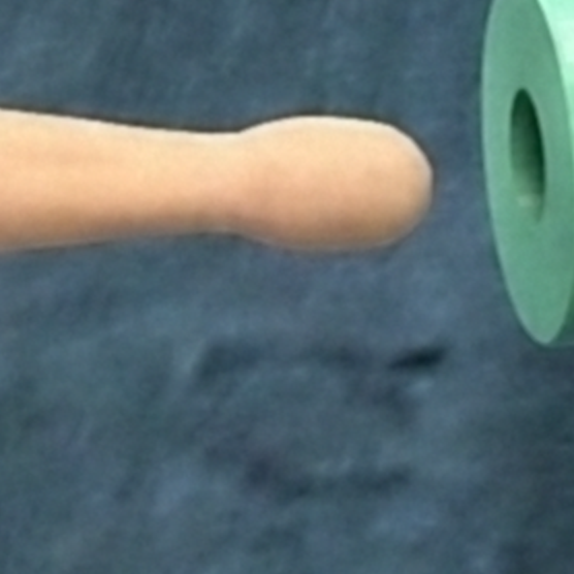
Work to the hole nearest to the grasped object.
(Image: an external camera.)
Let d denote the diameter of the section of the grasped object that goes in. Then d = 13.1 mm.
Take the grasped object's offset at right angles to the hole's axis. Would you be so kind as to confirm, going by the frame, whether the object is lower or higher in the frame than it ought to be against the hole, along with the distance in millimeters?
Lower, 2 mm

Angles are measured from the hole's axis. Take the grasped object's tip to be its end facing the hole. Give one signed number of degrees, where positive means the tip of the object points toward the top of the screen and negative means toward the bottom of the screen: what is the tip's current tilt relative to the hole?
-5.7

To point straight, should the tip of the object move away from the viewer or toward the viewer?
away

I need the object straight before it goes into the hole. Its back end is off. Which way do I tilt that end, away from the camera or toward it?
Toward the camera.

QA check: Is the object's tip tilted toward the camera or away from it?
The tip is tilted 15.1° toward the camera.

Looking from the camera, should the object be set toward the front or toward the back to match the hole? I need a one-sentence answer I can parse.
It should be set toward the front.

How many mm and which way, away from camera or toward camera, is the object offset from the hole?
2 mm away from the camera.
